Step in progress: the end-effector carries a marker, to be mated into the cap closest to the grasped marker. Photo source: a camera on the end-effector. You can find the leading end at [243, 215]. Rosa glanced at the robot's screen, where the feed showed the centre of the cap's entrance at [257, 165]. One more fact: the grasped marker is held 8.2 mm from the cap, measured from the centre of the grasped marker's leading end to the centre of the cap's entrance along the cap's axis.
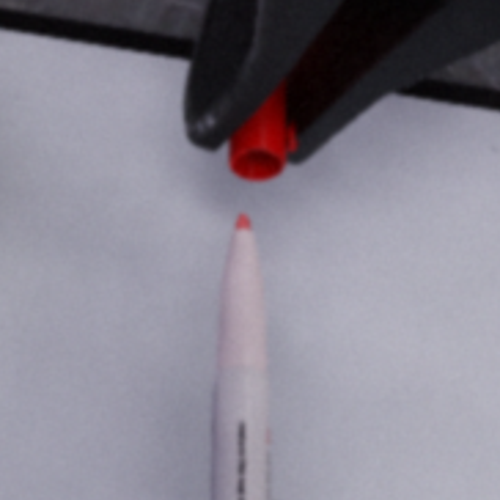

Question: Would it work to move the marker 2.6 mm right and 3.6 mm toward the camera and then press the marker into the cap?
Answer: No. Tilt the marker's back end 2.5° away from the camera, pivoting on its leading end. Then make that move, and slide it straight in.
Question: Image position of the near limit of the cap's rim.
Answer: [257, 150]
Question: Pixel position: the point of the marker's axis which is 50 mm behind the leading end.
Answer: [240, 472]
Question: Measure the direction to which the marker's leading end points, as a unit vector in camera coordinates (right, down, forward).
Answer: [0.00, -0.96, 0.29]
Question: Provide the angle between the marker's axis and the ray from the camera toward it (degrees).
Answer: 56.9°
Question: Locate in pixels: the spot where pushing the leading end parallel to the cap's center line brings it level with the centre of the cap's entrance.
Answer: [243, 176]
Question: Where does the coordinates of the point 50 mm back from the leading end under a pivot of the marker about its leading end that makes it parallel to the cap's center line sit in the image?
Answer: [243, 475]
